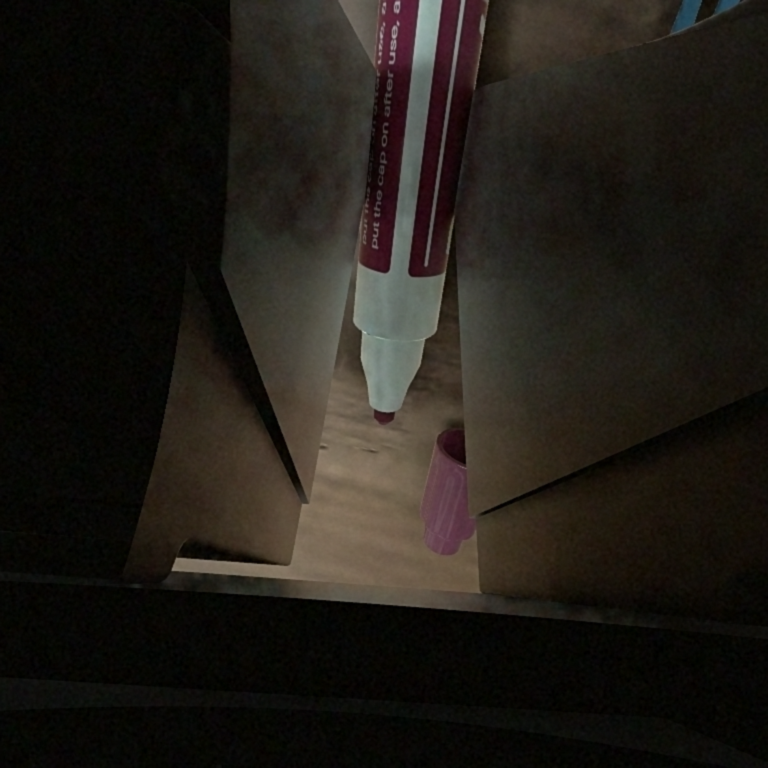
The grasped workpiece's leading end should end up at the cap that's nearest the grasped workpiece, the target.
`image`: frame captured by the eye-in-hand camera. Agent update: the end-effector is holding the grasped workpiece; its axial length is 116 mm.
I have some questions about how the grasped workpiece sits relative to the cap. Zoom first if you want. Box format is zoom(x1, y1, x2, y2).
zoom(240, 120, 600, 480)
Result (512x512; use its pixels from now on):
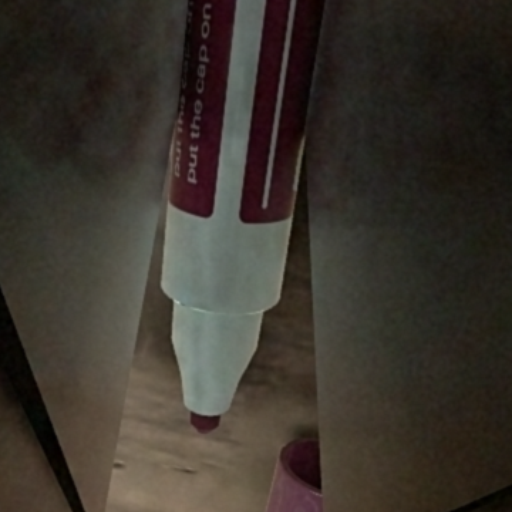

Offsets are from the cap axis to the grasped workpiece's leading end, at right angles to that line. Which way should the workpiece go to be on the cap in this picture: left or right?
right

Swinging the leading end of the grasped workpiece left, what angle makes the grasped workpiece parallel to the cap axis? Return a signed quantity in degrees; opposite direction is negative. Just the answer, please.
4

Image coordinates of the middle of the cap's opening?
[328, 466]

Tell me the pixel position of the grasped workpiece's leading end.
[203, 429]

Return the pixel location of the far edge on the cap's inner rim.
[331, 443]

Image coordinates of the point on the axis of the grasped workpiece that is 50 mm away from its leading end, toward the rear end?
[242, 103]

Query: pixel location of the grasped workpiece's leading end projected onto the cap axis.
[333, 449]

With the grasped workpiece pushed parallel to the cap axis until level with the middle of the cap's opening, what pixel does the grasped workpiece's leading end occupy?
[200, 447]
